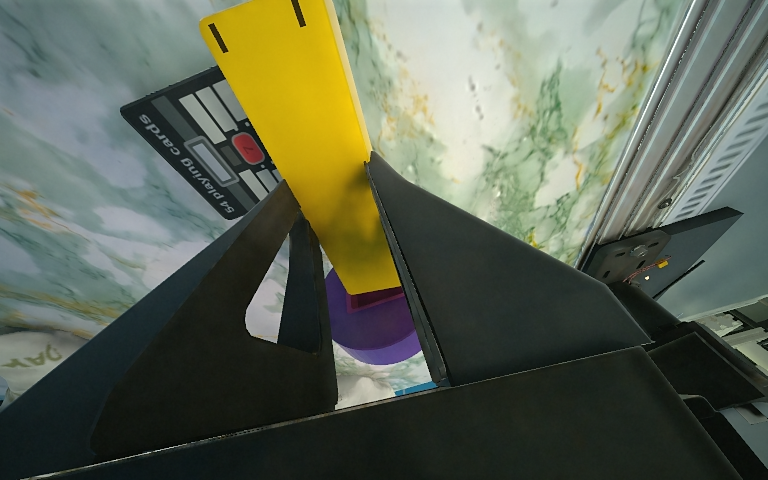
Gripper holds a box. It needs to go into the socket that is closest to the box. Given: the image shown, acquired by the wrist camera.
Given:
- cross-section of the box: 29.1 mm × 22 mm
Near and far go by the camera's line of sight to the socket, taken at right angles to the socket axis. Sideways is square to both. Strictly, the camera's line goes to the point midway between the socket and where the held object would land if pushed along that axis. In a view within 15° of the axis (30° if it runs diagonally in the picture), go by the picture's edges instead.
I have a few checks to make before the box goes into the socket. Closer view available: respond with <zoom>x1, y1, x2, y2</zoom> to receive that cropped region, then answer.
<zoom>110, 30, 490, 410</zoom>
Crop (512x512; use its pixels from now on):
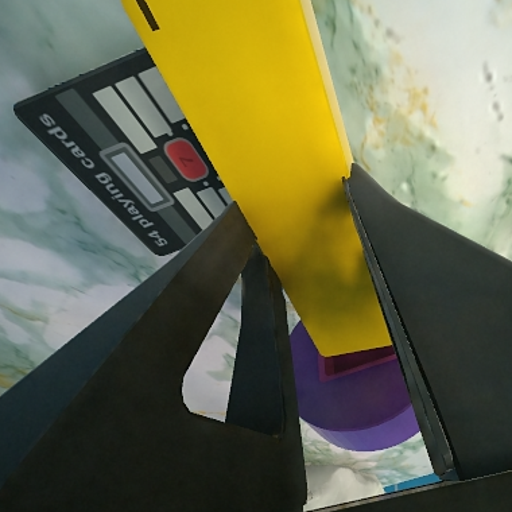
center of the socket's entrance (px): (357, 341)
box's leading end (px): (358, 329)
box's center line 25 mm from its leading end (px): (340, 284)
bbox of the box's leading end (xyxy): [322, 303, 397, 359]
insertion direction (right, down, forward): [0.30, 0.69, 0.66]
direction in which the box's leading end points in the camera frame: [0.23, 0.73, 0.64]
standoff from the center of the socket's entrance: 13 mm
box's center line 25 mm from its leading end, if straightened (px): (335, 287)
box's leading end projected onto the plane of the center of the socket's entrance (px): (368, 348)

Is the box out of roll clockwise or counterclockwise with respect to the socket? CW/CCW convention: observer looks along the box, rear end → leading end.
clockwise

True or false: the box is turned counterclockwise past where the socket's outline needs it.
False

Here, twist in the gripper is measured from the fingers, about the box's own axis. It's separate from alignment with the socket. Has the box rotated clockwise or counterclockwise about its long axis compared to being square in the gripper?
clockwise

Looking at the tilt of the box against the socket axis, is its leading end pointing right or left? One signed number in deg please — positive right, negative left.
-5

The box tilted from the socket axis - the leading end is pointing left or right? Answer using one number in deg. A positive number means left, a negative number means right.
+5

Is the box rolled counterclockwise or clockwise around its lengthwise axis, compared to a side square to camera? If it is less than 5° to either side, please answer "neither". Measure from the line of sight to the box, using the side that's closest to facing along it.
clockwise

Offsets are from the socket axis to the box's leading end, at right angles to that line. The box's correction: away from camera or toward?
Away from the camera.

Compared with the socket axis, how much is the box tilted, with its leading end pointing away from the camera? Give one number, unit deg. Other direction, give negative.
-1
